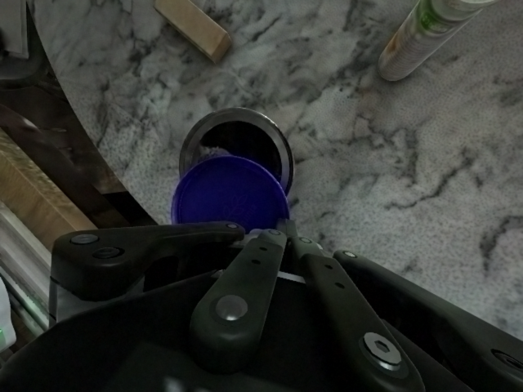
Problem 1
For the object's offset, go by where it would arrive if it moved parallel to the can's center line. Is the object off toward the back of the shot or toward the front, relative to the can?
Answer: Toward the back
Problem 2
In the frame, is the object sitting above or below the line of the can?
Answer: Below
